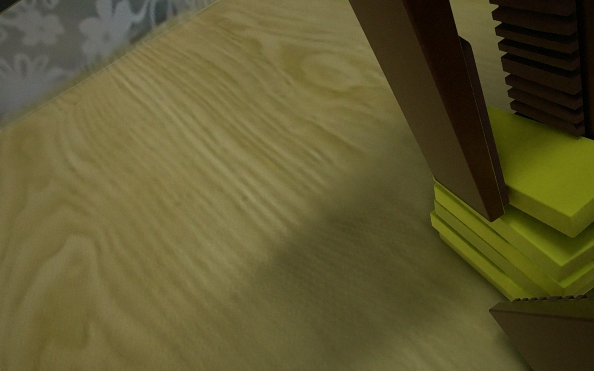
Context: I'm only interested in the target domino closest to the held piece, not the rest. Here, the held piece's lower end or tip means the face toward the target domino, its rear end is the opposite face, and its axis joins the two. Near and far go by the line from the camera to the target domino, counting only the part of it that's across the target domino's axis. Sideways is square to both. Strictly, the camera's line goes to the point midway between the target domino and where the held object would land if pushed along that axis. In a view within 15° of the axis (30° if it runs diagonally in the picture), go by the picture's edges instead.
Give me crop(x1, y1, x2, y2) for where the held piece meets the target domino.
crop(354, 70, 594, 310)
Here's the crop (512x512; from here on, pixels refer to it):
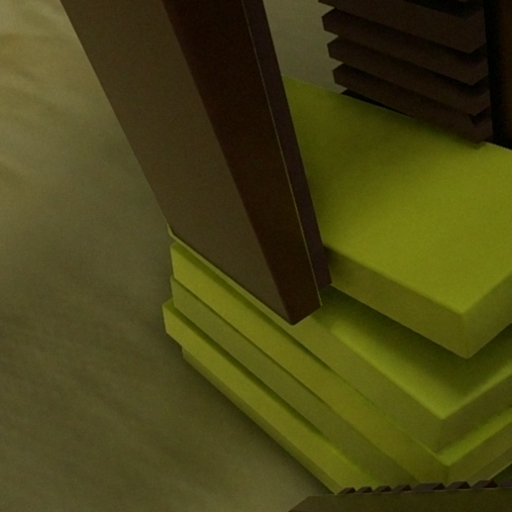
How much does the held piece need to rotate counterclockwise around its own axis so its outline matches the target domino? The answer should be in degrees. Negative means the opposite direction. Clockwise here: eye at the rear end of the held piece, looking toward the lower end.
-4
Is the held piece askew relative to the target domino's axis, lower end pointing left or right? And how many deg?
Right, 10 deg
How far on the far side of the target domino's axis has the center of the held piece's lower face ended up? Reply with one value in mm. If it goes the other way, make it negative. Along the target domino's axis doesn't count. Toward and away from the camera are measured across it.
+1
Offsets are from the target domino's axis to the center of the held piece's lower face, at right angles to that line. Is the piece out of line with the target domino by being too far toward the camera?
No
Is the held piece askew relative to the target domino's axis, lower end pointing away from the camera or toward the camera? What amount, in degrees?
Toward, 1 deg
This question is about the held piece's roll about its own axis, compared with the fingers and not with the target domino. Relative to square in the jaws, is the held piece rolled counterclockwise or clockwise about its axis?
Counterclockwise
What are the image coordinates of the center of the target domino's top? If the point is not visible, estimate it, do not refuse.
(347, 250)
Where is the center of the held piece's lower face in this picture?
(348, 210)
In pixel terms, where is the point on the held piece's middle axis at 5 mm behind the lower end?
(342, 180)
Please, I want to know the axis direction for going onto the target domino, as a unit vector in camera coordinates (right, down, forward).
[0.32, 0.67, 0.67]
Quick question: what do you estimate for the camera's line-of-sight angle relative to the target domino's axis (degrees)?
42 deg
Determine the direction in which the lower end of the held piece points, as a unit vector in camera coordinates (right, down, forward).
[0.46, 0.67, 0.58]
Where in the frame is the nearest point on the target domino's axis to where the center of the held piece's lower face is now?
(349, 215)
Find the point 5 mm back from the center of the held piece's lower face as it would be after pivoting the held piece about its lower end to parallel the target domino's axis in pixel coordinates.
(350, 180)
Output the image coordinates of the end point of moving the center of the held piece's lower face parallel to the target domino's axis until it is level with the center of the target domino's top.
(346, 245)
